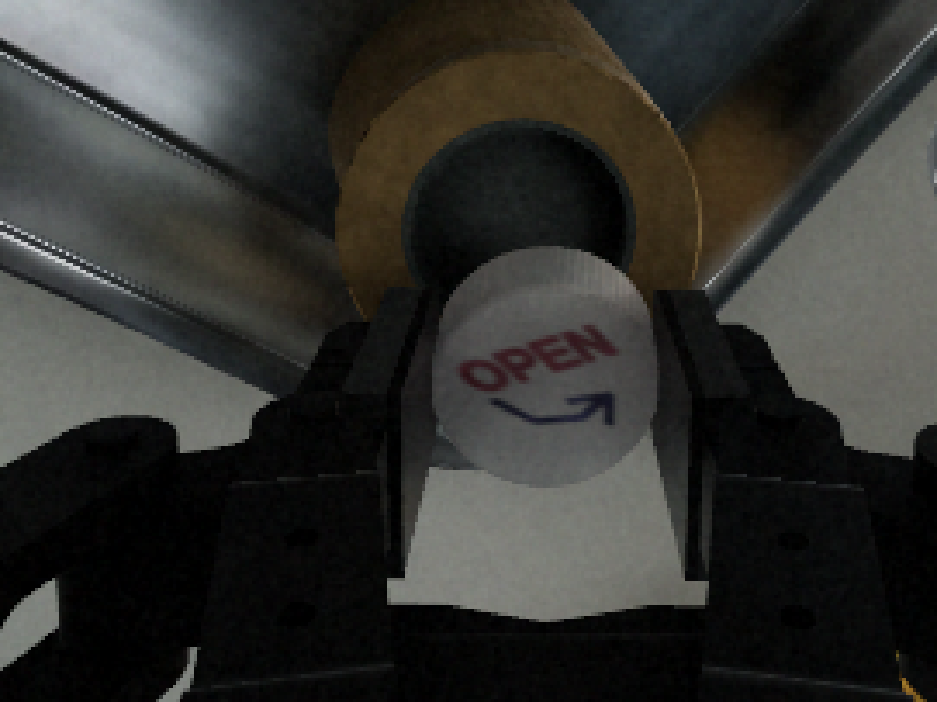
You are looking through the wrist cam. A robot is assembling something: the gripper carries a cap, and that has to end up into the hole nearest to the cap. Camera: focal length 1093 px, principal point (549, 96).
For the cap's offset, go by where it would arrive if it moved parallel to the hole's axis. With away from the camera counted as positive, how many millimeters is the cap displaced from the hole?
13 mm

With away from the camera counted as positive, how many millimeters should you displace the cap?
-13 mm

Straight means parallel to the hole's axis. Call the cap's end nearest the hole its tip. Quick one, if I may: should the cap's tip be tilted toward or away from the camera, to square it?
Away

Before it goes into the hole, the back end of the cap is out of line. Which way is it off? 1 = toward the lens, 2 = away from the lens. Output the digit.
2

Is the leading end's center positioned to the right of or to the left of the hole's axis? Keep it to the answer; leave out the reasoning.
right

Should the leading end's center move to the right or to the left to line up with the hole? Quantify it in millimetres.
4 mm left
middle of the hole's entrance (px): (519, 232)
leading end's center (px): (545, 345)
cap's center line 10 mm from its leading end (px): (544, 380)
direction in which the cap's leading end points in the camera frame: [0.01, -0.25, 0.97]
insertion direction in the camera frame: [-0.01, -0.17, 0.99]
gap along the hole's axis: 13 mm
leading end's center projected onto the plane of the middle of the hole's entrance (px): (544, 313)
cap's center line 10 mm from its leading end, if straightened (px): (545, 374)
